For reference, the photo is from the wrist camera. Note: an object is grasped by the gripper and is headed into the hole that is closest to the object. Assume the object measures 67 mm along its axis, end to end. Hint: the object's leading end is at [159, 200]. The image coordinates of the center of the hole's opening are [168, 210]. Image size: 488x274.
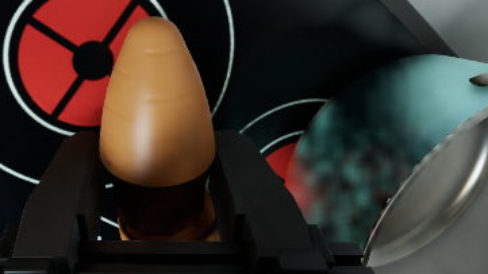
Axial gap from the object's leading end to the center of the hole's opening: 4.7 mm
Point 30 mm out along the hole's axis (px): [156, 137]
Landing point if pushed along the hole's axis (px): [160, 211]

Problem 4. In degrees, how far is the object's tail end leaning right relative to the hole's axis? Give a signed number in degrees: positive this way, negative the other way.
7

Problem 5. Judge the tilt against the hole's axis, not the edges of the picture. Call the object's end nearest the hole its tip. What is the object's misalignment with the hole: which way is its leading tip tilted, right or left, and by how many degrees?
Left, 7 degrees

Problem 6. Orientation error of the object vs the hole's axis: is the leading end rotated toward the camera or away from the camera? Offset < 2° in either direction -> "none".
Away

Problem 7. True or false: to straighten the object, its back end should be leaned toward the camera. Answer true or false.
false
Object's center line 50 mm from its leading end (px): [155, 71]

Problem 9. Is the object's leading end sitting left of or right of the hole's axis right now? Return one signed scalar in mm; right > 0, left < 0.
-2.8

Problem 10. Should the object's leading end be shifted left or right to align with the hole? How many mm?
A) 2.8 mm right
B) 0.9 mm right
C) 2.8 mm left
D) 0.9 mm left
A
